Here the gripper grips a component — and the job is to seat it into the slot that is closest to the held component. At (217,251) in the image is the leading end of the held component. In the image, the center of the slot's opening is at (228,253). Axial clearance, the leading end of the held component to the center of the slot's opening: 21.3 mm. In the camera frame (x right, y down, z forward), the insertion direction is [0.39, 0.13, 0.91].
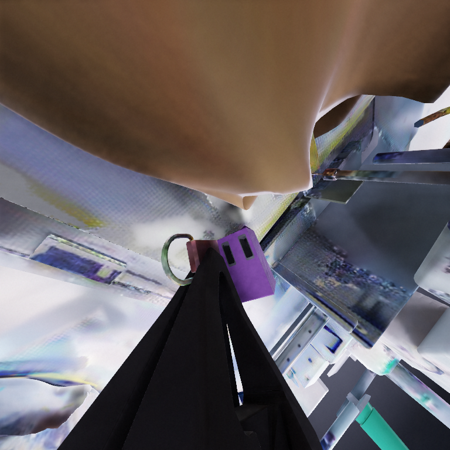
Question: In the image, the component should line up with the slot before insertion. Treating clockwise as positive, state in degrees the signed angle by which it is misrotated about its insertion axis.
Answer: +6.9°

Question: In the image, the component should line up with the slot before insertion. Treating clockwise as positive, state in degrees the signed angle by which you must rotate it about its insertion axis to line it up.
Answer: -6.9°

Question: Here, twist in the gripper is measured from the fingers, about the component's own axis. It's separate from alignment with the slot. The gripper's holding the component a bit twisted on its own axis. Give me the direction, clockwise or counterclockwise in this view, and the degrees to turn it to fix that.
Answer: Counterclockwise, 7.0°

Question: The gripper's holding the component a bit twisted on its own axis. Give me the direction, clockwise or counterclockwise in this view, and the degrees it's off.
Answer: Clockwise, 7.0°

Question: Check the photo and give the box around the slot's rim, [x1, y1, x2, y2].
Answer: [222, 243, 235, 264]

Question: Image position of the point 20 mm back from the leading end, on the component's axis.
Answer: (201,254)

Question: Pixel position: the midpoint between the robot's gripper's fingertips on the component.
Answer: (211,256)

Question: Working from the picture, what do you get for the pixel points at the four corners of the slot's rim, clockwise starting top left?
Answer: (222,245), (228,243), (235,262), (228,264)

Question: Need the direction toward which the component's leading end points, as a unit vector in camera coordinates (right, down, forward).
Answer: [0.39, 0.10, 0.92]

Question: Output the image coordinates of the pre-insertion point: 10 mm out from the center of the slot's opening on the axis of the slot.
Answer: (223,254)

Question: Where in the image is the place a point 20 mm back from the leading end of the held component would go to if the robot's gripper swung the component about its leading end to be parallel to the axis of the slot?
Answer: (201,253)

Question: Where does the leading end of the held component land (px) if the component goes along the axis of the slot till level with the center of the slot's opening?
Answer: (228,250)

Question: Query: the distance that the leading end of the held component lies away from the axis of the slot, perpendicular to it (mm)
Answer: 3.0
